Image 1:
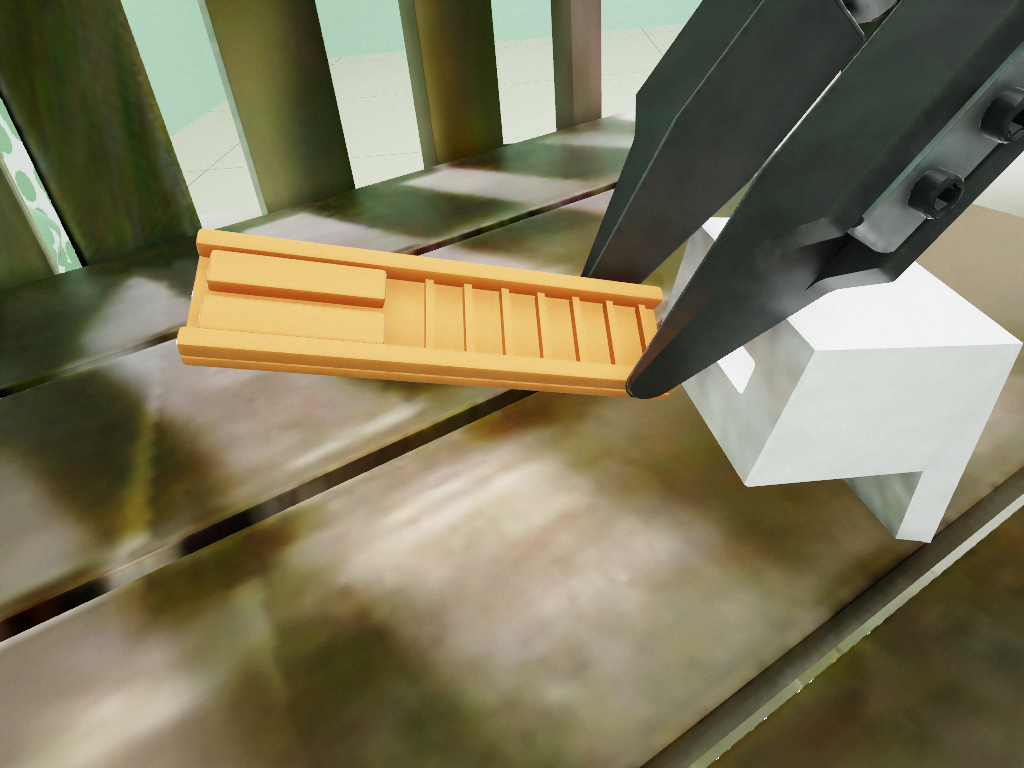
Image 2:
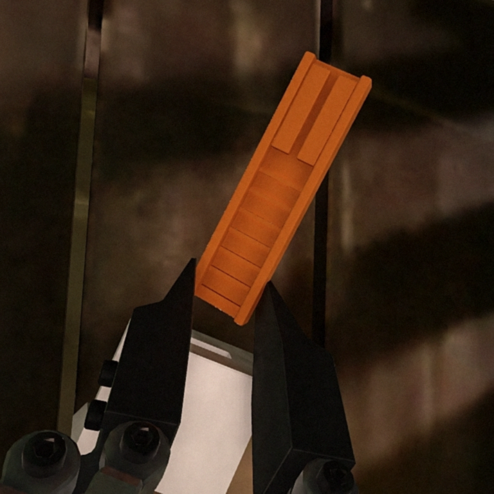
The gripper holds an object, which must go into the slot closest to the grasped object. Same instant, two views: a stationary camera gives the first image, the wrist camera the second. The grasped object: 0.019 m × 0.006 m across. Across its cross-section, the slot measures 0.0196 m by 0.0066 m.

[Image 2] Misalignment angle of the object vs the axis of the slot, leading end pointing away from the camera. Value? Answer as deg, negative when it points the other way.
6
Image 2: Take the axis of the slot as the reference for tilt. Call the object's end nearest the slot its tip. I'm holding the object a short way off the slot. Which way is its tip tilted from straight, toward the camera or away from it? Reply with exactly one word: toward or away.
away
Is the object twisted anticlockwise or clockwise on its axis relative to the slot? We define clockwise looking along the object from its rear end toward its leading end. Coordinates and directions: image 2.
clockwise
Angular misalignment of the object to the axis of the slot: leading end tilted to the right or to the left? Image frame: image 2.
left
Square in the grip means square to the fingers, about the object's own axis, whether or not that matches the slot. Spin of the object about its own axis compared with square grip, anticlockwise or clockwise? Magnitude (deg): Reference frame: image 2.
25° clockwise
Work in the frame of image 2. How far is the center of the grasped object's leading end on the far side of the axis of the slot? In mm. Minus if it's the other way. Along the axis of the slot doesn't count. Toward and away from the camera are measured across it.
0
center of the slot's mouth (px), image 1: (721, 343)
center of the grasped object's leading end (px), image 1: (663, 342)
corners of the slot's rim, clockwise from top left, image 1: (702, 295), (756, 363), (741, 395), (691, 325)
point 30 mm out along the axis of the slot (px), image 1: (553, 348)
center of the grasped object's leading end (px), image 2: (215, 308)
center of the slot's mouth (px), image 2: (198, 342)
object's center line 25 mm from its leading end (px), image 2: (256, 227)
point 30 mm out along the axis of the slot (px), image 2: (242, 243)
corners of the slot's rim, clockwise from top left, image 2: (165, 327), (229, 352), (232, 359), (165, 332)
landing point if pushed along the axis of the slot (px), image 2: (199, 343)
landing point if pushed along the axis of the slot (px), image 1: (720, 341)
